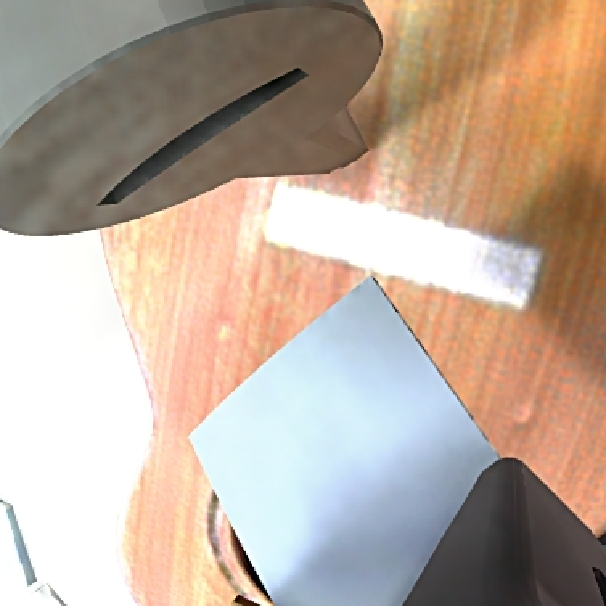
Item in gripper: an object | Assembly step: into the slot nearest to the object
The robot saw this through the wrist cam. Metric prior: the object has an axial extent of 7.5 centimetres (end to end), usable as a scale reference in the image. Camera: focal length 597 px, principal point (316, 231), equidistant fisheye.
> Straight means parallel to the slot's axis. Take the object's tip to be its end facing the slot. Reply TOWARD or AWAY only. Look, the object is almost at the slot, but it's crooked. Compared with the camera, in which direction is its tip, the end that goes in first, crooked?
AWAY
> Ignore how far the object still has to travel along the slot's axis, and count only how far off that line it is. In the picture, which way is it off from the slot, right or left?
left
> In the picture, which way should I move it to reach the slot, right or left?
right
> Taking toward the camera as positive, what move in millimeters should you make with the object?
-4.7 mm
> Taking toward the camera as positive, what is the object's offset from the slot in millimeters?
4.7 mm
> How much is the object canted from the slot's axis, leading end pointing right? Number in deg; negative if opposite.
-4
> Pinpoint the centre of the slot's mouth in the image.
(188, 142)
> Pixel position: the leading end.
(271, 364)
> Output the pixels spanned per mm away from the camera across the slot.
2.4
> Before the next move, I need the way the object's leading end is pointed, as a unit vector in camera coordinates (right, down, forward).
[-0.49, -0.71, 0.51]
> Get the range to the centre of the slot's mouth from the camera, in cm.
8.5 cm
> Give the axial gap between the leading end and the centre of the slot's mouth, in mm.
32.5 mm
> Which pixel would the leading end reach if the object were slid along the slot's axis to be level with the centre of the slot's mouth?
(169, 137)
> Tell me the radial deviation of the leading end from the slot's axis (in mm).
5.2 mm
